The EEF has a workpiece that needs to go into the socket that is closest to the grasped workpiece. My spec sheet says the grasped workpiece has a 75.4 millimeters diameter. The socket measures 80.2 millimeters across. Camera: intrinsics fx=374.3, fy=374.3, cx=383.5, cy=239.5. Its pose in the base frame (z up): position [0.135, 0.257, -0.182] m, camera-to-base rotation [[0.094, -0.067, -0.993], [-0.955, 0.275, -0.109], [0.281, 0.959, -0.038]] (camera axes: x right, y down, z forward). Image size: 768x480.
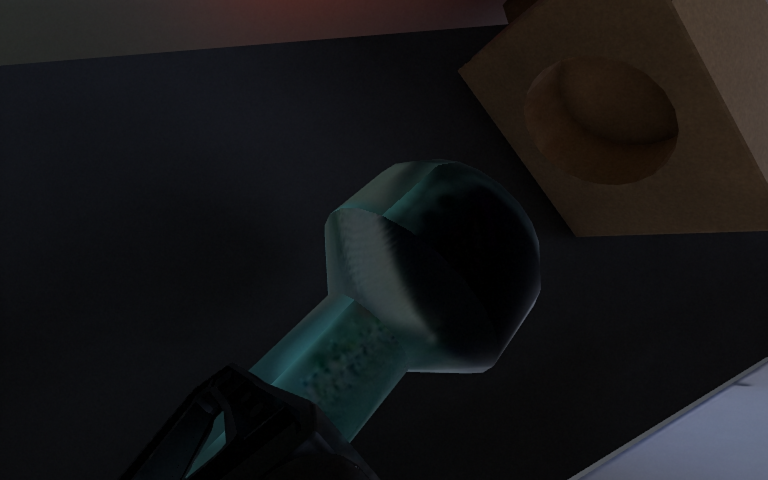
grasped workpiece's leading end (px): (462, 229)
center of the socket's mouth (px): (590, 127)
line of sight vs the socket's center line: 43.7°
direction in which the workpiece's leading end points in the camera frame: [0.64, -0.61, 0.47]
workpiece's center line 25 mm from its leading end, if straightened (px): (422, 272)
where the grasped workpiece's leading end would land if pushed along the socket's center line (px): (600, 78)
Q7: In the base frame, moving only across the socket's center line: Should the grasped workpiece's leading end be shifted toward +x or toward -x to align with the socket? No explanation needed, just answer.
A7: -x
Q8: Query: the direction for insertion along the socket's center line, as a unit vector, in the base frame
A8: [-0.16, -0.86, -0.48]
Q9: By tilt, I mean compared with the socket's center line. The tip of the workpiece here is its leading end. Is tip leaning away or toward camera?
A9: away
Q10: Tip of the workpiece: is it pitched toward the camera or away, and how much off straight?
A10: Away, 12.0°
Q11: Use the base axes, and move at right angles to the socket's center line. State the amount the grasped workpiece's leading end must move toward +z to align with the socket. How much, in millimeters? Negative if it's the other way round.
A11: +17.5
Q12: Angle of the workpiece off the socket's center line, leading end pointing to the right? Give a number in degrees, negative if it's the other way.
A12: -0.5
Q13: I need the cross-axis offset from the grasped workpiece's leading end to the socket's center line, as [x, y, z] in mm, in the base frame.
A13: [-22.8, -5.3, 17.5]
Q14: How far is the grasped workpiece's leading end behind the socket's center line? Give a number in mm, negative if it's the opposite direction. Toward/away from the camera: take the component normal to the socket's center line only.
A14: -26.2
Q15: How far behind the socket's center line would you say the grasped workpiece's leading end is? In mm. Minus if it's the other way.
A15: -26.2
